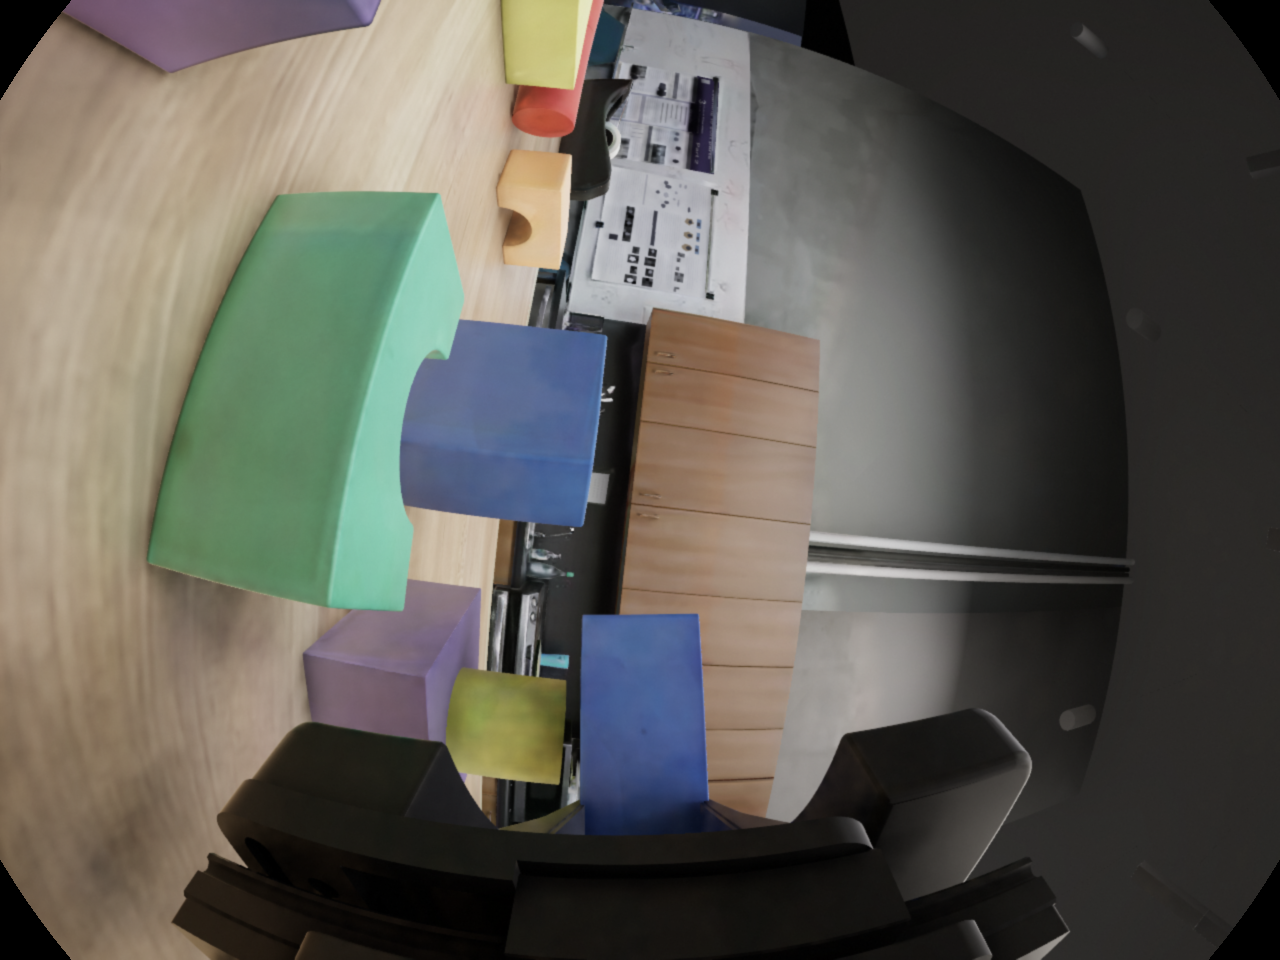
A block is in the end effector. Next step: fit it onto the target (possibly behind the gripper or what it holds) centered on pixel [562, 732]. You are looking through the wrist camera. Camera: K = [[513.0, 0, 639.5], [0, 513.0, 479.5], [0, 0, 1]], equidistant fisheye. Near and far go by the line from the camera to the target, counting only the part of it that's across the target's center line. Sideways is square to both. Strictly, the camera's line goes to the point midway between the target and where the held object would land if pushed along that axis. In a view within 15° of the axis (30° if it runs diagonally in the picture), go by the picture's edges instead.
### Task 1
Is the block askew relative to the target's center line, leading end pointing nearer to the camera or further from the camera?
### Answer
Further

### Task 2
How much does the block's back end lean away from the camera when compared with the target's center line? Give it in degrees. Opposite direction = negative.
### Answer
-9

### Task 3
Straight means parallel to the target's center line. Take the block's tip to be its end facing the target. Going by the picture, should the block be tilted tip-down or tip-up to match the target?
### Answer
tip-up

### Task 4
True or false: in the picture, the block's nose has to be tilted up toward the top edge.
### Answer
True

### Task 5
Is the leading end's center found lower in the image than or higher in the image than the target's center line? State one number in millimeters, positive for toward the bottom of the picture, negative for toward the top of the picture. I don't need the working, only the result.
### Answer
2.1

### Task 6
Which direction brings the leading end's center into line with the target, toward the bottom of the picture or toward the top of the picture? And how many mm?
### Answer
Up, 2.1 mm
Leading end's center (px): (590, 740)
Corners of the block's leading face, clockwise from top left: (580, 612), (598, 659), (599, 827), (579, 862)
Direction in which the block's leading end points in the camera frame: [-1.00, 0.01, -0.01]
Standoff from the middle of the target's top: 10.2 mm
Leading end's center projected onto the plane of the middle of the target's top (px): (562, 737)
